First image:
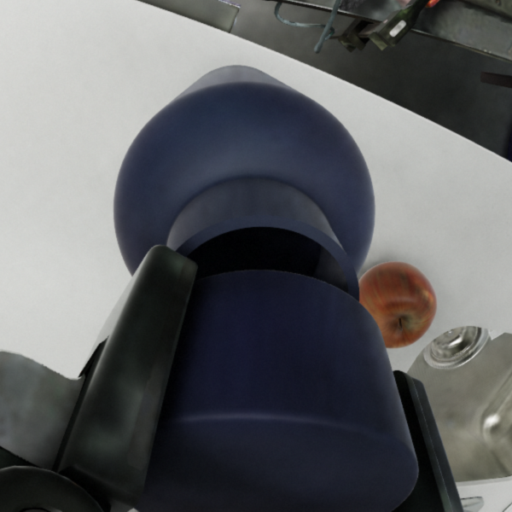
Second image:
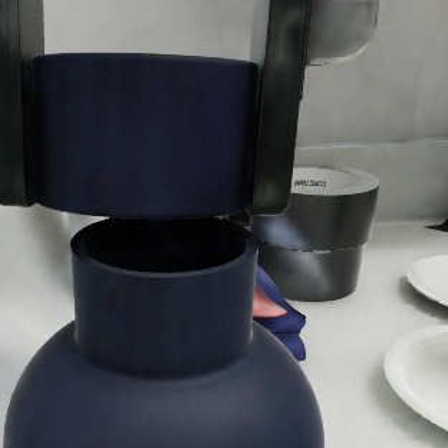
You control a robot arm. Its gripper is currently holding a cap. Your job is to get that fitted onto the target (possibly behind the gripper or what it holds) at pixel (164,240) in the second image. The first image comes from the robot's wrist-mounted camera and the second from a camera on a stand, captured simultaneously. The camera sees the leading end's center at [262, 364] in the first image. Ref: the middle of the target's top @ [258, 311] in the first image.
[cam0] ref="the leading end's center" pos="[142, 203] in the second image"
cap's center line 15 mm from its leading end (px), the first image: [260, 435]
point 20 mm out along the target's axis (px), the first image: [271, 391]
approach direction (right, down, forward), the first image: [-0.17, -0.30, 0.94]
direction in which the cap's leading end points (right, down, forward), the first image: [-0.05, -0.40, 0.91]
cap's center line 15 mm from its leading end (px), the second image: [144, 124]
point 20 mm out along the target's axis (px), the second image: [165, 135]
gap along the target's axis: 5 mm
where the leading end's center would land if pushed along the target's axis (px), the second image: [142, 229]
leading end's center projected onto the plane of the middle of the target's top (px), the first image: [259, 345]

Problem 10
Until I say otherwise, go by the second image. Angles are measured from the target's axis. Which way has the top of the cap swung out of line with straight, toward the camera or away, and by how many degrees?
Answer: Away from the camera, 8.7°

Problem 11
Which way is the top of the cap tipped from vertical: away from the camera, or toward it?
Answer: away

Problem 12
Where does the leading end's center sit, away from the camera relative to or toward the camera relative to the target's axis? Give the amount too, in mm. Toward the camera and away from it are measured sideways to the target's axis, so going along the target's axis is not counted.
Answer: 6 mm away

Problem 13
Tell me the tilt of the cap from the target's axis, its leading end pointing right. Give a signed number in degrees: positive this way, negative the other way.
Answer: -1.8
